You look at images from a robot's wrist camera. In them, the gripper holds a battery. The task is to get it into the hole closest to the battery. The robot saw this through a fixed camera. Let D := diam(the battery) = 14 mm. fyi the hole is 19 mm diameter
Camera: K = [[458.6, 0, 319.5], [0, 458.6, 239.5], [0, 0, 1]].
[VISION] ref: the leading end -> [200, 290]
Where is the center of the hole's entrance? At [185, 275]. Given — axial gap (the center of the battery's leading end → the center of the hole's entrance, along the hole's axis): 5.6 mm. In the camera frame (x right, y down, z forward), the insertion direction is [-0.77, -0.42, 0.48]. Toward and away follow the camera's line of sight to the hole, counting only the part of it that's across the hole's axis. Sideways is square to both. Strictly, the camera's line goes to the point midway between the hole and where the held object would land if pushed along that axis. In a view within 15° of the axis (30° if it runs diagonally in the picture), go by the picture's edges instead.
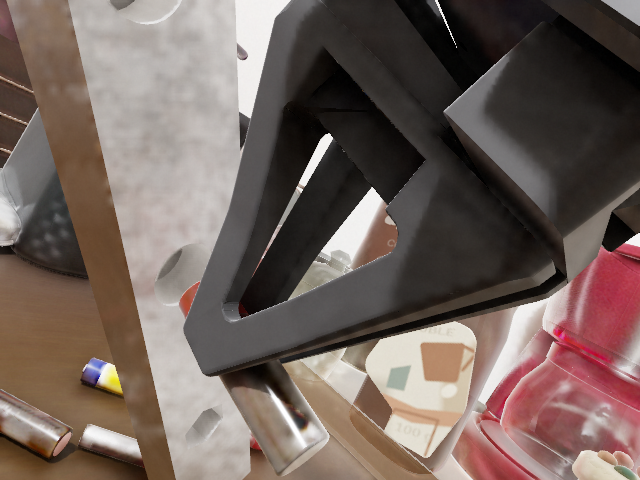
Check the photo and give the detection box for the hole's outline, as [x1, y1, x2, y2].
[154, 243, 212, 306]
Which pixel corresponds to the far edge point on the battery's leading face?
[211, 298]
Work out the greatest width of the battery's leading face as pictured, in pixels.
53
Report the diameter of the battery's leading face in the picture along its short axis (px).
26
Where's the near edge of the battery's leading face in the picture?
[188, 282]
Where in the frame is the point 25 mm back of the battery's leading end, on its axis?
[247, 365]
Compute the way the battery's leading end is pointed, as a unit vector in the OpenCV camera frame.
[-0.58, -0.68, 0.45]
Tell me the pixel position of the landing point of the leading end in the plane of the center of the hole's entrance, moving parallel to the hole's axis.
[187, 281]
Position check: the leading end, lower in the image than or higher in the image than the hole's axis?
Lower
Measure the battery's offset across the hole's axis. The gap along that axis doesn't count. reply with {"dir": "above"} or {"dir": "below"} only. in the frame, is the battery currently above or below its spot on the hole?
{"dir": "below"}
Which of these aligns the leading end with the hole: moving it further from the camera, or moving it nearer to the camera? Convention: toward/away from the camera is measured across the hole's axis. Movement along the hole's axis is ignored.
Nearer
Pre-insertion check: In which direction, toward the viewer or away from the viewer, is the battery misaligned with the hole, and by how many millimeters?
Away from the viewer, 2 mm
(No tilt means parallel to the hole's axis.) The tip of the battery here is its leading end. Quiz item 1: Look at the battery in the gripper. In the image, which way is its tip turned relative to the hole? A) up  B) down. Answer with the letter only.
A
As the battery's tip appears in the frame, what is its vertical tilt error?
Tip tilted up
